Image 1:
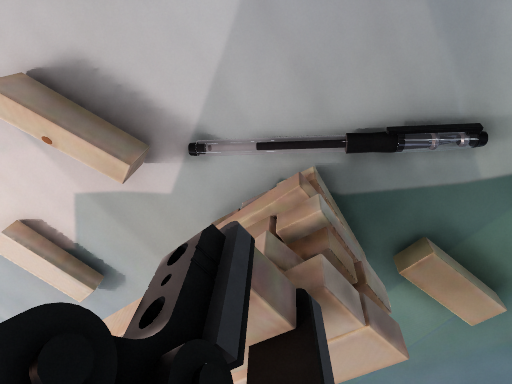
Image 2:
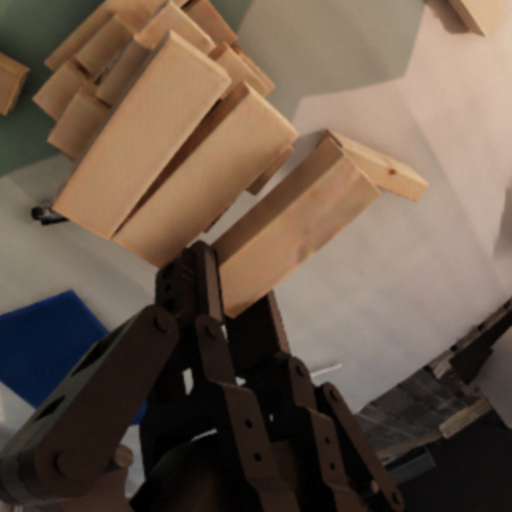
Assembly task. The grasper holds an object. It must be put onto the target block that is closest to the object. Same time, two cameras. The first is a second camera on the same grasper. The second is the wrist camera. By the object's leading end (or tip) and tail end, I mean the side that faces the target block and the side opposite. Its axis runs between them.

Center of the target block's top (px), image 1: (259, 341)
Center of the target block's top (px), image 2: (201, 191)
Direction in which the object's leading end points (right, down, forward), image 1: [0.10, -0.52, 0.85]
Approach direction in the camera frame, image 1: [0.11, -0.53, 0.84]
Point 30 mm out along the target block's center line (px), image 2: (211, 244)
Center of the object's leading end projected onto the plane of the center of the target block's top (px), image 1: (188, 303)

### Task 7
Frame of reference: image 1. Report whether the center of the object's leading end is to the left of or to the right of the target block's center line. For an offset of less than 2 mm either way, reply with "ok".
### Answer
Left

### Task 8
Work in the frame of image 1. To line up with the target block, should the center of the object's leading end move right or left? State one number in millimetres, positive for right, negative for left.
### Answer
28
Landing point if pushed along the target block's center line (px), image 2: (273, 222)

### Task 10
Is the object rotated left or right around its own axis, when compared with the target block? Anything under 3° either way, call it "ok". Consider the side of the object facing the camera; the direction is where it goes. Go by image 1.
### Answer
ok

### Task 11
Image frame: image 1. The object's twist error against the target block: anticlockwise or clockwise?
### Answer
The twist error is clockwise.
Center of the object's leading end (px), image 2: (273, 223)
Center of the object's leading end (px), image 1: (187, 305)
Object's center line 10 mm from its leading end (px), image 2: (280, 239)

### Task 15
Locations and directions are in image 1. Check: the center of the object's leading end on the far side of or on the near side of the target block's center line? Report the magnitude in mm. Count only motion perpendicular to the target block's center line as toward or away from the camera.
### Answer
Near side, 14 mm

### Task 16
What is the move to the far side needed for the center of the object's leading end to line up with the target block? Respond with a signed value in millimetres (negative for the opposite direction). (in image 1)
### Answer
14
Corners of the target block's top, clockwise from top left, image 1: (170, 353), (325, 283), (368, 327), (213, 381)

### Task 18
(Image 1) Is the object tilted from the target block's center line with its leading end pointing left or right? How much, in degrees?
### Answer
Left, 0.2°
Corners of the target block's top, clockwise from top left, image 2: (250, 89), (301, 135), (162, 272), (108, 240)
